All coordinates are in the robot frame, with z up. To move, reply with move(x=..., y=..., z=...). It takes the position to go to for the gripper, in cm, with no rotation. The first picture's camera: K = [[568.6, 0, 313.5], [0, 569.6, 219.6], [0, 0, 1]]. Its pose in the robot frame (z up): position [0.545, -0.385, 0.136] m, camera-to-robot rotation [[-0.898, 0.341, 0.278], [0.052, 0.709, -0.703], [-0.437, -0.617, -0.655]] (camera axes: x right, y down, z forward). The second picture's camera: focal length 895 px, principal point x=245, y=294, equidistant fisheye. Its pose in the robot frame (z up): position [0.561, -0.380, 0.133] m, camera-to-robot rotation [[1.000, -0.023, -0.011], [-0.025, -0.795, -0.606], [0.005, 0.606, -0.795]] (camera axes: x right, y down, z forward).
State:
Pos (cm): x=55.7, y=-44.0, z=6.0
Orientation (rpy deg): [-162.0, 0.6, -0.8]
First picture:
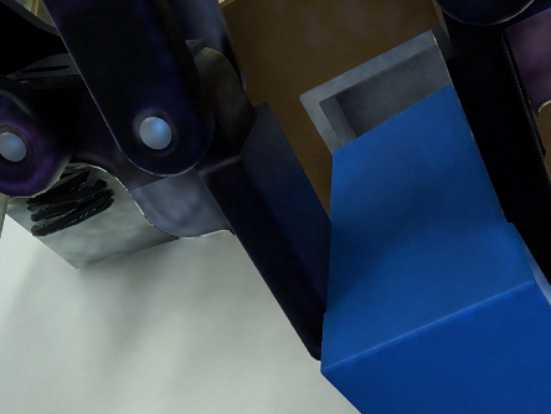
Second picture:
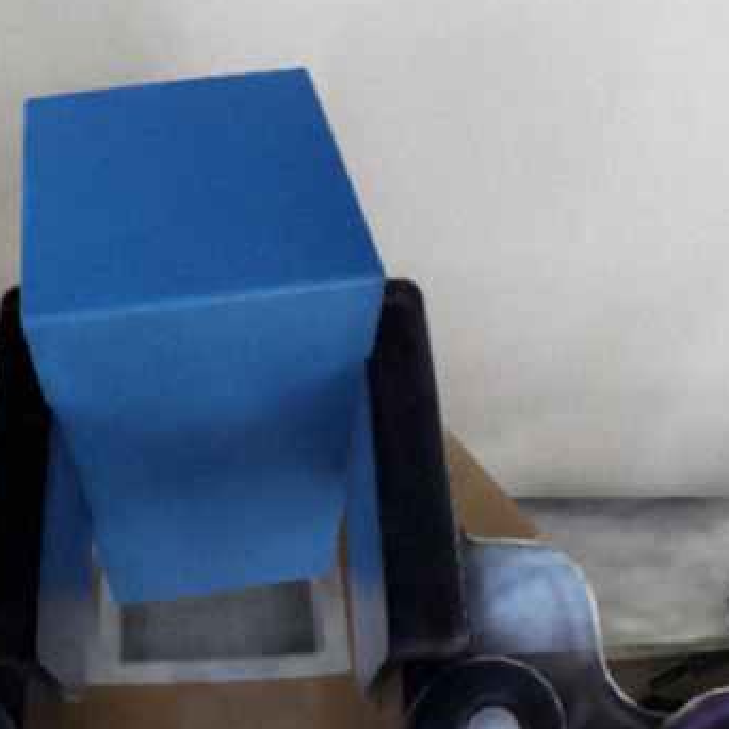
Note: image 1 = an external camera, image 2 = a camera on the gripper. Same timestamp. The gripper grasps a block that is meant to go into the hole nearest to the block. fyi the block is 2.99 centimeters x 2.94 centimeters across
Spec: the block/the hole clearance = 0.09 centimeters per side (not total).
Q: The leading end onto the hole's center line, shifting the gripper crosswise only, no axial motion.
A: move(x=55.7, y=-44.1, z=6.6)
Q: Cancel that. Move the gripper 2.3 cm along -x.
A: move(x=53.4, y=-44.0, z=6.0)
